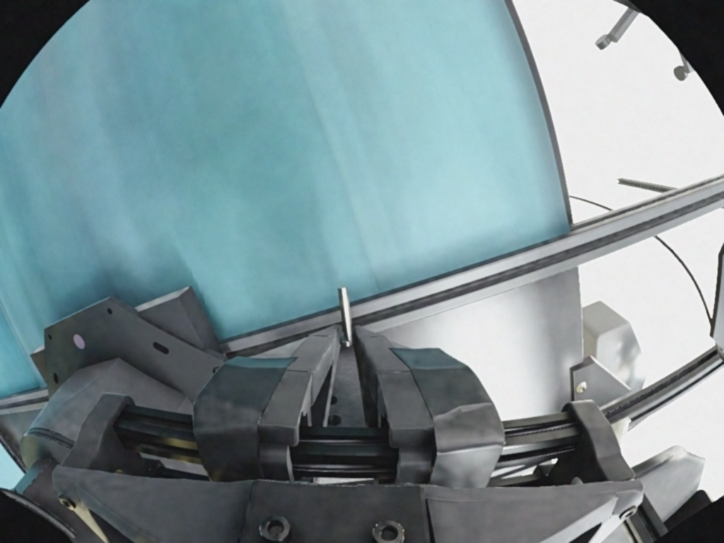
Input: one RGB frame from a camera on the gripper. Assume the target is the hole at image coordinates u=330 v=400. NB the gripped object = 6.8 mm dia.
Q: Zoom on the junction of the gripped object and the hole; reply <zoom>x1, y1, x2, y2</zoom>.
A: <zoom>240, 240, 440, 440</zoom>
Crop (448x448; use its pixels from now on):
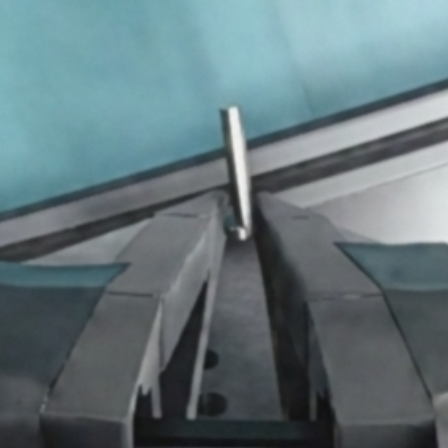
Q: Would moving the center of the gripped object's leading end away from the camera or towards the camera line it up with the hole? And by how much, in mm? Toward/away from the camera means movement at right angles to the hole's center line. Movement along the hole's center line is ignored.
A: Towards, 3.8 mm
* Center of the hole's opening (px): [202, 359]
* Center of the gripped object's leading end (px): [240, 232]
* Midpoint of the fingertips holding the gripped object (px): [240, 204]
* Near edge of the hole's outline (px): [202, 369]
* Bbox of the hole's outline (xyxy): [185, 348, 219, 369]
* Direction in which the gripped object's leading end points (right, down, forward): [0.10, 0.94, 0.33]
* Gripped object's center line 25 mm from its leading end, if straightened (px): [243, 118]
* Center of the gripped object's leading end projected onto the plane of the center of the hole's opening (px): [238, 349]
